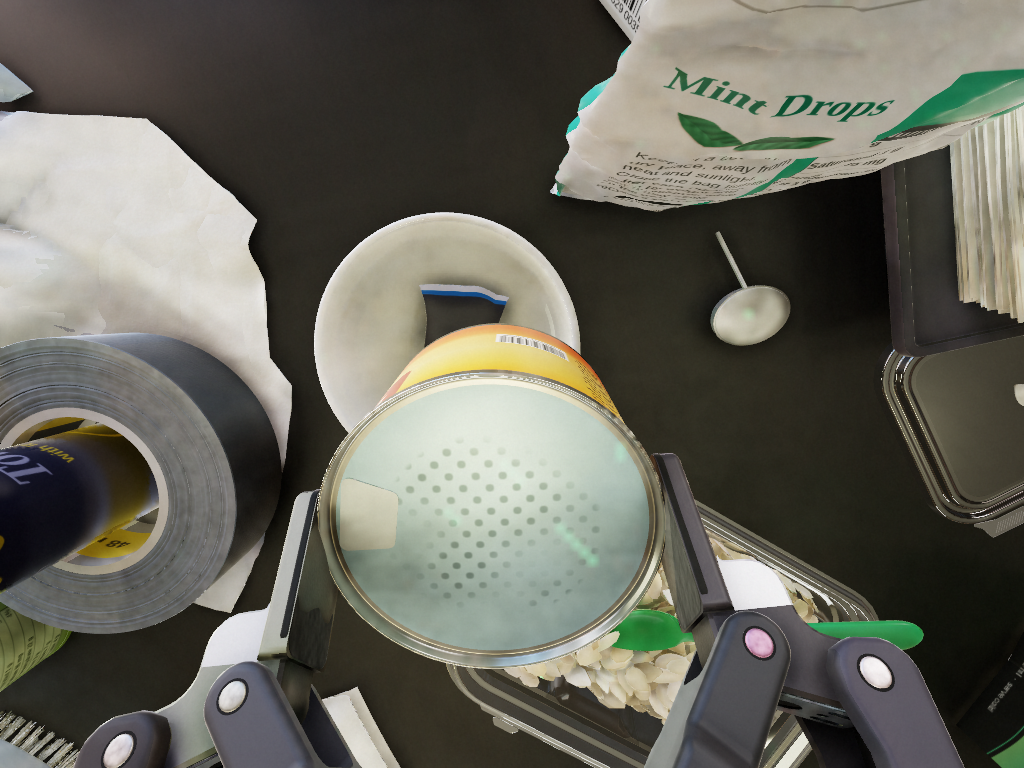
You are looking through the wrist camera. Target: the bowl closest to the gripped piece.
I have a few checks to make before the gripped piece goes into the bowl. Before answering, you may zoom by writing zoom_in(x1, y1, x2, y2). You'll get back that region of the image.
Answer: zoom_in(200, 40, 830, 670)
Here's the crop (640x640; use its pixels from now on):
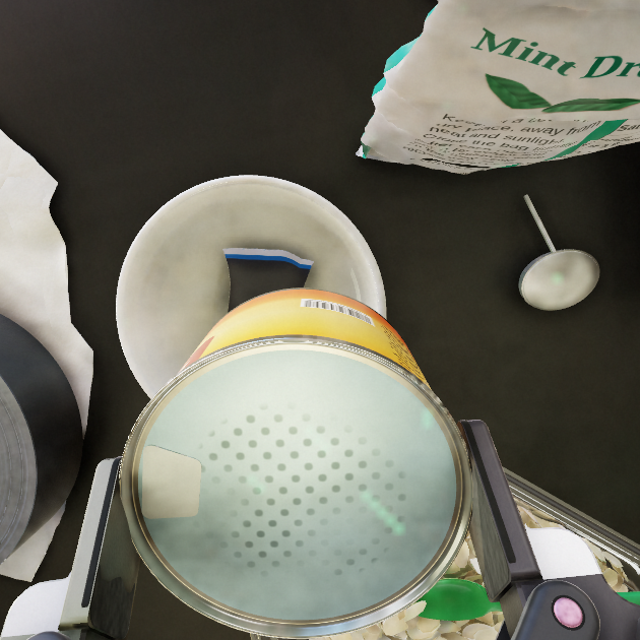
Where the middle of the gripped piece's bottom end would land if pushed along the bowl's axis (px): [306, 380]

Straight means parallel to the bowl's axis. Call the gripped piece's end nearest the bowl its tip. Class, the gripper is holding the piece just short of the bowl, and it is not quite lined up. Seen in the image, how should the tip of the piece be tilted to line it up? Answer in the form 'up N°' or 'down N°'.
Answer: down 10°
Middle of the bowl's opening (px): [250, 316]
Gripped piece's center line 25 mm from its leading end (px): [301, 436]
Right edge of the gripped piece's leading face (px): [420, 402]

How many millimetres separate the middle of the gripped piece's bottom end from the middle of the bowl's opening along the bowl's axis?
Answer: Unclear from nearly end-on: roughly 30 to 51 mm. A side view would help.

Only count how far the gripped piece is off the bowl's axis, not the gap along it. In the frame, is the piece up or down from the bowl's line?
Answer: It's down from the line in the frame.
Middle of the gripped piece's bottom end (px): [304, 402]
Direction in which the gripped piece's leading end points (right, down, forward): [0.00, -0.32, 0.95]
